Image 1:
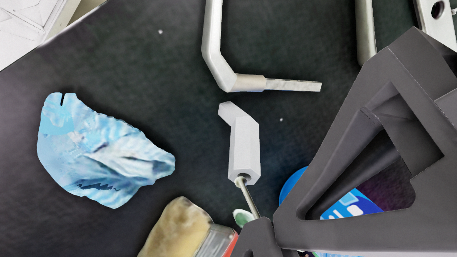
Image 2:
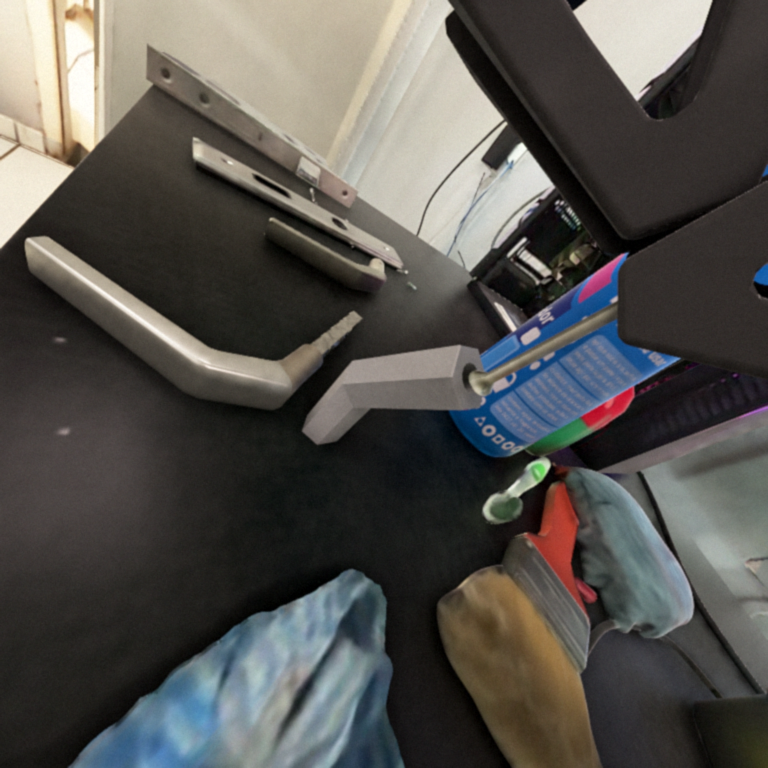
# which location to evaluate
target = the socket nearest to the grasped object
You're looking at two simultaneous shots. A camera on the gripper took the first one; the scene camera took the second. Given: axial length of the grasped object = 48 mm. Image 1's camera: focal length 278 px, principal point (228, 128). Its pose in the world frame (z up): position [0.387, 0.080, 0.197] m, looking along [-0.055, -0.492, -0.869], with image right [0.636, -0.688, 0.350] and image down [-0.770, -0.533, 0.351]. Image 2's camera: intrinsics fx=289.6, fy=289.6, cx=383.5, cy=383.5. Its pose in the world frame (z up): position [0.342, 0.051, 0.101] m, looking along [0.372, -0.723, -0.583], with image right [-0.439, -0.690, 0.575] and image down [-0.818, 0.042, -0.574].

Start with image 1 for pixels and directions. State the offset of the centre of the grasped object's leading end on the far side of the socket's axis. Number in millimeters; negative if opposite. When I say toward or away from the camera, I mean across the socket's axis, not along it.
0

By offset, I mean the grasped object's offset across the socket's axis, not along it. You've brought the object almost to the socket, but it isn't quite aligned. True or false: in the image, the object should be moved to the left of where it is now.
False

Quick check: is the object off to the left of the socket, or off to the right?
It's off to the left.

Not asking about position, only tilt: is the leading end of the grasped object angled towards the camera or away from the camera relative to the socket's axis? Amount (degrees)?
Away, 18°

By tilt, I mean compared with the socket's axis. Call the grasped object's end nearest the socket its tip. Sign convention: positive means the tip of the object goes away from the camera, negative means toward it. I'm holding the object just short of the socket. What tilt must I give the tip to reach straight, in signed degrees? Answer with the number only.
-18

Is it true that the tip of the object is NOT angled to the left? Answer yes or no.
no
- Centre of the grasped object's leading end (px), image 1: (240, 181)
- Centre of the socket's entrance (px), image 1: (244, 177)
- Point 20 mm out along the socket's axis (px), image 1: (243, 208)
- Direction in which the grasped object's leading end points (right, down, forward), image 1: [-0.23, -0.45, 0.86]
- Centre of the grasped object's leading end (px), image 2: (477, 384)
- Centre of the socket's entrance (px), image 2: (470, 377)
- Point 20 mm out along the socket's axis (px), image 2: (555, 372)
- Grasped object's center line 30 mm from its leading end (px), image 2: (607, 316)
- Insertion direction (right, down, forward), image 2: [-0.72, 0.04, 0.69]
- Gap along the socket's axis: 2 mm
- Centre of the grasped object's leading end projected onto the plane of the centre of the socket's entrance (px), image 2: (469, 384)
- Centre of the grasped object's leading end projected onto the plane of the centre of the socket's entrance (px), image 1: (240, 177)
